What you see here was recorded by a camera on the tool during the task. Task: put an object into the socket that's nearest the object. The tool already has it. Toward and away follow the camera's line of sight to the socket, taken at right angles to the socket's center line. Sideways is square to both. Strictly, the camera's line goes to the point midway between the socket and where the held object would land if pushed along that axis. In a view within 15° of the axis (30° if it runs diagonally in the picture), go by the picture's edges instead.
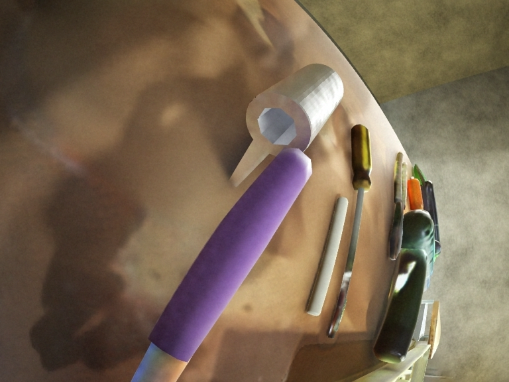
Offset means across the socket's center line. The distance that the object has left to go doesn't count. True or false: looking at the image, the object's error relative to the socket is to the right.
True
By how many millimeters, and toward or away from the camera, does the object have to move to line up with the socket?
2.1 mm toward the camera.
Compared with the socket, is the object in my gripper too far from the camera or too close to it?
It's too far from the camera.
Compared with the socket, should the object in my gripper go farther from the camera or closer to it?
It should go closer to the camera.
